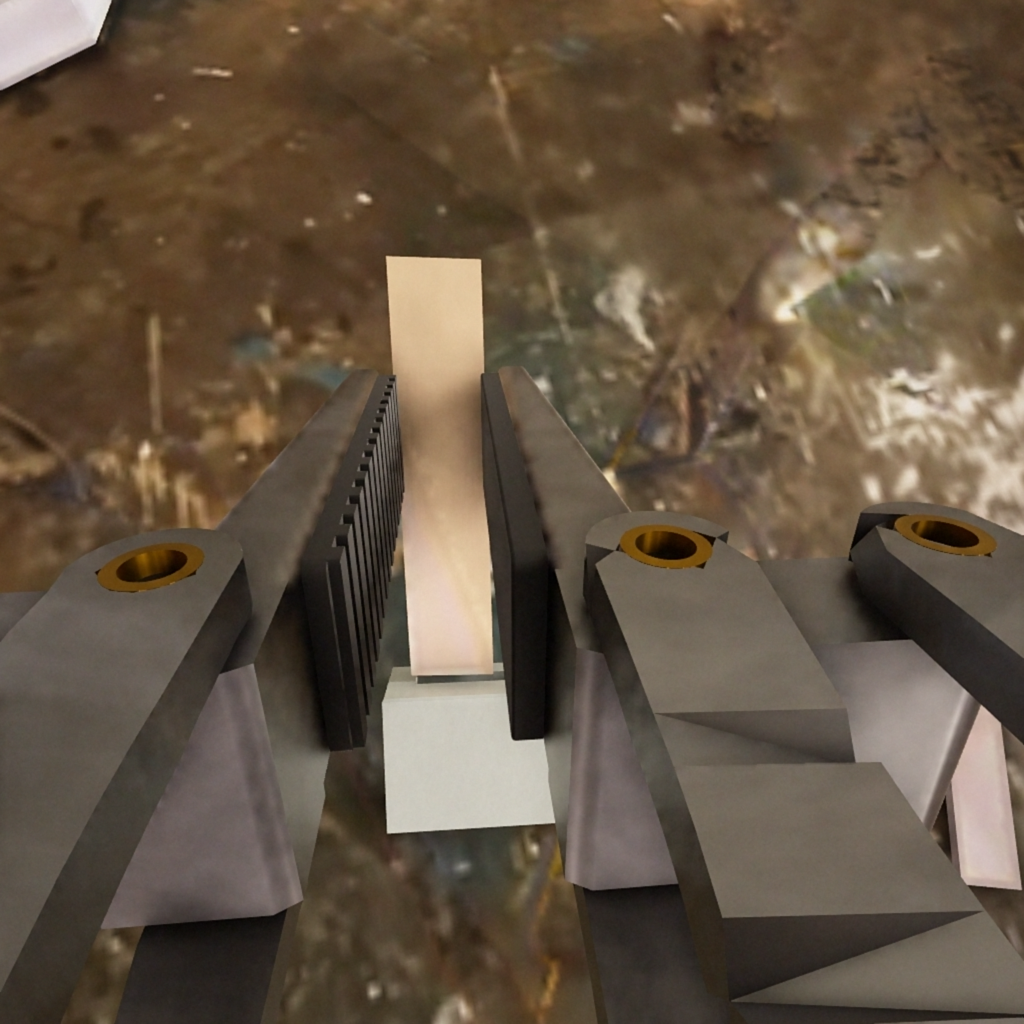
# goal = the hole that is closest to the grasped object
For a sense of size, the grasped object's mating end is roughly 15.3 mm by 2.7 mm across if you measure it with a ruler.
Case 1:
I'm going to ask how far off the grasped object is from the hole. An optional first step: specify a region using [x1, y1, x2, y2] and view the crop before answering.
[260, 370, 630, 740]
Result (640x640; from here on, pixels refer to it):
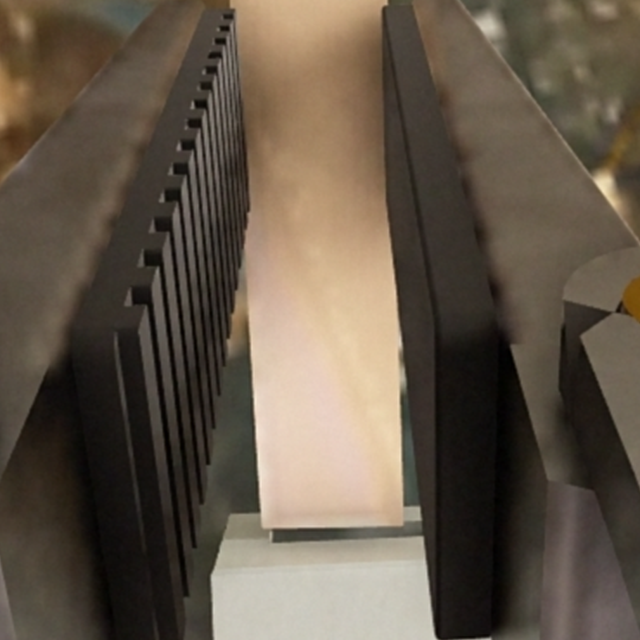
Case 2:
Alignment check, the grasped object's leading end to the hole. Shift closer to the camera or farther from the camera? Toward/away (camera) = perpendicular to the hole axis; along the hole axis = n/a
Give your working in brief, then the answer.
Leading end at (333, 523), hole at (350, 531)
Gap along the axis ≈ 1.7 mm
Pushed straight in, it lands at (333, 538)
Its miss has a component of 6.4 px closer to the camera
Scale that way ≈ 3.31 px/mm
Offset = 6.4 / 3.31 = 1.9 mm
=> Farther
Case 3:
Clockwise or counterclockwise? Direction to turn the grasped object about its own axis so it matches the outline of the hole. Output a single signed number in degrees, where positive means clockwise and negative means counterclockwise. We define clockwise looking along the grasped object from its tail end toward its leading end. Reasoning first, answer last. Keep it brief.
Across its leading end, its midline runs from (263, 526) to (403, 520)
Matched to the hole, that would run from (263, 527) to (403, 519)
So it's rolled about 2° clockwise
=> -2
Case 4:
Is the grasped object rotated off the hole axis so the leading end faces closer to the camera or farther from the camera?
Farther
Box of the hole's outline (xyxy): [268, 520, 431, 543]
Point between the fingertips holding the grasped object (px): (313, 112)
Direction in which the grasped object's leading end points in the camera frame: [0.02, 0.98, 0.17]
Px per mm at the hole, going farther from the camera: 3.3
